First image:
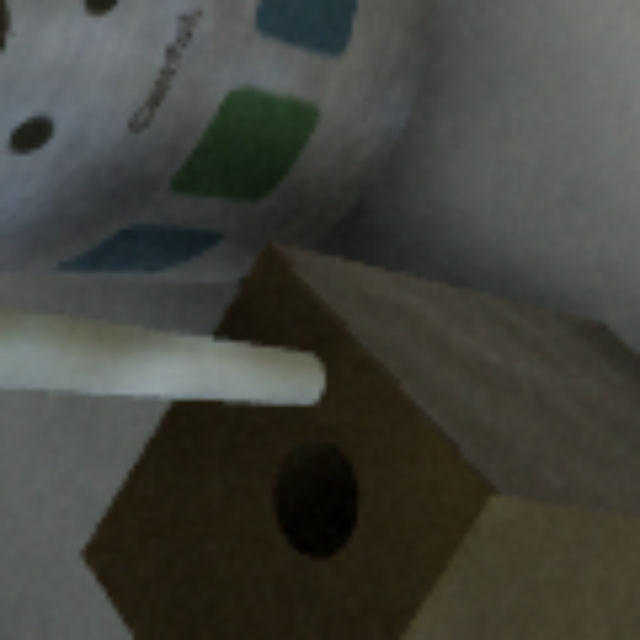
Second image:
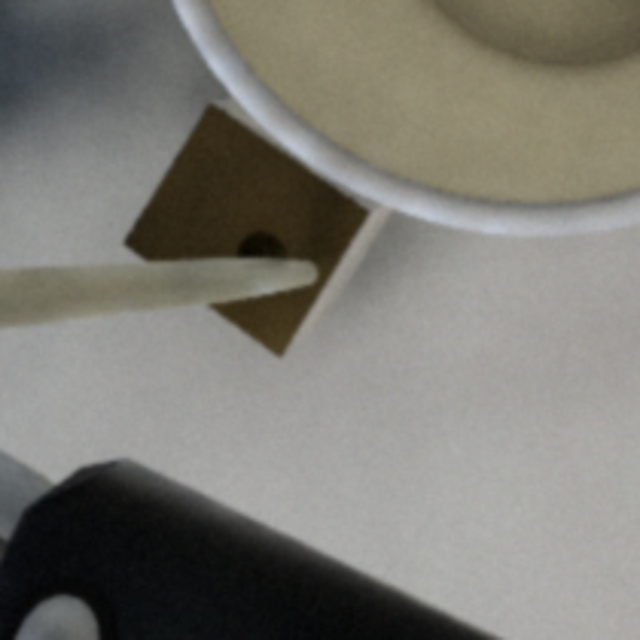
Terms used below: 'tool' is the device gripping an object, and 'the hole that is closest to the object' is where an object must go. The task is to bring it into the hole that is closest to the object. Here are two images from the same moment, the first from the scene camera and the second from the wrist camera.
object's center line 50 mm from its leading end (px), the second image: (217, 280)
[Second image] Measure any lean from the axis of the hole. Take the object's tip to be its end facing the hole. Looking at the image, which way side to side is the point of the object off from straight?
Right
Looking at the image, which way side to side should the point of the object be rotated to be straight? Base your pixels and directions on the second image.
Left
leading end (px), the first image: (311, 379)
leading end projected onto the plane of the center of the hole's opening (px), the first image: (343, 385)
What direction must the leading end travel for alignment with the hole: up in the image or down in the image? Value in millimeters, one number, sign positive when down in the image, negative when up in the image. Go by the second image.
-2
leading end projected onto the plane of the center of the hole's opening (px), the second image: (311, 270)
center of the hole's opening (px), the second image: (261, 257)
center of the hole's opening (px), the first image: (315, 498)
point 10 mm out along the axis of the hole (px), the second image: (248, 265)
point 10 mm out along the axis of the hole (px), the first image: (212, 483)
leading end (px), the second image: (307, 272)
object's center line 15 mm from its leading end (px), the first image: (138, 361)
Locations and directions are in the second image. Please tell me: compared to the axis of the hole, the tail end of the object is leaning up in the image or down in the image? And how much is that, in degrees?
up, 5°
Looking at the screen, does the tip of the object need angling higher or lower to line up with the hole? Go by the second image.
Higher
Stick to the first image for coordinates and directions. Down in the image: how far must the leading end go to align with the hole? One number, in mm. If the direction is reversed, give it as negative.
7
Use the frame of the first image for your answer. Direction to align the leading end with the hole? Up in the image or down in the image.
down
